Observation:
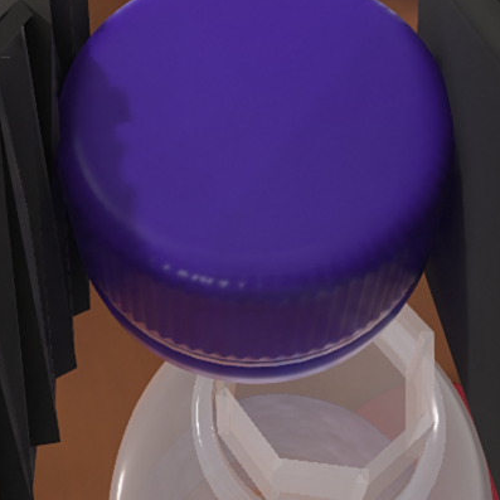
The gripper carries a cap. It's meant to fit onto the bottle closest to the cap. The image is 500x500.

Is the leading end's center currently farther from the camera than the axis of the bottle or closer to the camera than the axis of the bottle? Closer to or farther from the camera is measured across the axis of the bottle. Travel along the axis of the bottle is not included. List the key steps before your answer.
Leading end at (254, 211), bottle at (328, 362)
Gap along the axis ≈ 28.1 mm
Pushed straight on, it lands at (249, 340)
Its miss has a component of 9.6 px farther from the camera
Scale that way ≈ 9.05 px/mm
Offset = 9.6 / 9.05 = 1.1 mm
=> Farther
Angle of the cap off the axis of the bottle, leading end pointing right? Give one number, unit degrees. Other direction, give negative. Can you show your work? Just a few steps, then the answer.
Leading end at (254, 211)
10 mm back along its center line: (254, 147)
If it were straight, that would be at (256, 147)
The difference has a component of 2.1 px left
At about 12.71 px/mm, that's 2.1 / 12.71 = 0.2 mm
Its back end leans asin(0.2 / 10) = 1° that way, so its leading end points right
=> 1
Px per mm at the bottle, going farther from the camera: 9.2
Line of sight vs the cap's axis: 30°
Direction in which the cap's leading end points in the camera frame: [0.00, 0.67, 0.75]
